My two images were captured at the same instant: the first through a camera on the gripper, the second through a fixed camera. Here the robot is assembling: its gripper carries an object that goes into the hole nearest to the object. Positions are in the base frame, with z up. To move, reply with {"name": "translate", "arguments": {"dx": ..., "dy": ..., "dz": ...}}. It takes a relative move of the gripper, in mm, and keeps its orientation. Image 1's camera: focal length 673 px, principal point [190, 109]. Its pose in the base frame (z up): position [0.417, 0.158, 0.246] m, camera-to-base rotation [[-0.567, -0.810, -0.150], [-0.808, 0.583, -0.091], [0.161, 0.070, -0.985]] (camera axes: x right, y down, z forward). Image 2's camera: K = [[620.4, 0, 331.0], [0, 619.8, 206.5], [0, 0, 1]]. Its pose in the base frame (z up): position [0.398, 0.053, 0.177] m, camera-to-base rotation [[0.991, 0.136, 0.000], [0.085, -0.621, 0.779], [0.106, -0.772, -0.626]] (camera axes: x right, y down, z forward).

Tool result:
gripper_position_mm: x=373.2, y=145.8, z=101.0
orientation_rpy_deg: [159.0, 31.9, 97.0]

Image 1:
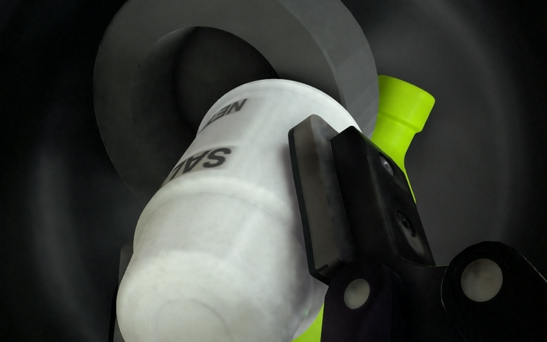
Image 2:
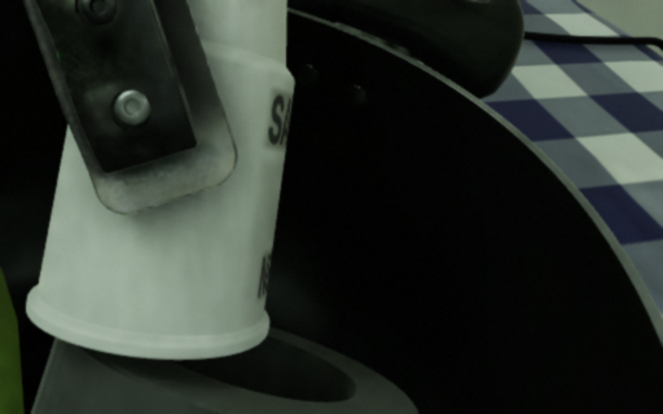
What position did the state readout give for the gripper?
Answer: x=373.2, y=145.8, z=101.0
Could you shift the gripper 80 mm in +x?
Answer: {"name": "translate", "arguments": {"dx": 80.0, "dy": 0.0, "dz": 0.0}}
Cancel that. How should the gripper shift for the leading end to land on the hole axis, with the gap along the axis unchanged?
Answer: {"name": "translate", "arguments": {"dx": 18.8, "dy": 10.5, "dz": -13.0}}
